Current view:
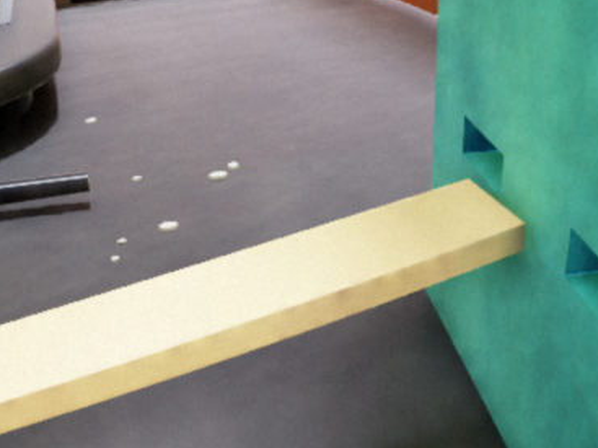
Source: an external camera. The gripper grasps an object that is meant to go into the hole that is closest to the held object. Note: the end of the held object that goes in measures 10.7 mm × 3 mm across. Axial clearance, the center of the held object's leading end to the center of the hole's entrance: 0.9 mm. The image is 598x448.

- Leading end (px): x=498, y=211
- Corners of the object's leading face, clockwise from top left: x=468, y=178, x=531, y=221, x=529, y=248, x=468, y=203
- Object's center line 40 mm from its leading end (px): x=104, y=342
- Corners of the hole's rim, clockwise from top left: x=464, y=115, x=503, y=155, x=500, y=198, x=462, y=153
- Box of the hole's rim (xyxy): [462, 115, 503, 198]
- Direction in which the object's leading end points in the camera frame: [0.91, -0.27, 0.32]
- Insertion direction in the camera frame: [0.99, -0.08, 0.13]
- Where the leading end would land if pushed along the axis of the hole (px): x=506, y=211
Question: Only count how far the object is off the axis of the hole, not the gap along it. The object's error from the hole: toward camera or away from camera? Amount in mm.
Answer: Toward camera, 6.1 mm.
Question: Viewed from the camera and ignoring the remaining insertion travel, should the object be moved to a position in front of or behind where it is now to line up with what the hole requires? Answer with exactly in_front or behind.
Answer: behind
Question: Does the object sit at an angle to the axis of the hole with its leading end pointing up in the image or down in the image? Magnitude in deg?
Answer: Up, 11°
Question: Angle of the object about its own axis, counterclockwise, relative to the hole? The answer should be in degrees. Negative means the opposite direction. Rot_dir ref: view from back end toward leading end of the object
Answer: -2
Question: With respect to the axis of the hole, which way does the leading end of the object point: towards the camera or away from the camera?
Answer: Away
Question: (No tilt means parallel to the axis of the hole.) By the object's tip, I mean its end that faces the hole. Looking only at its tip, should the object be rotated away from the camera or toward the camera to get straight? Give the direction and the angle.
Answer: Toward the camera, 12°
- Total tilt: 16°
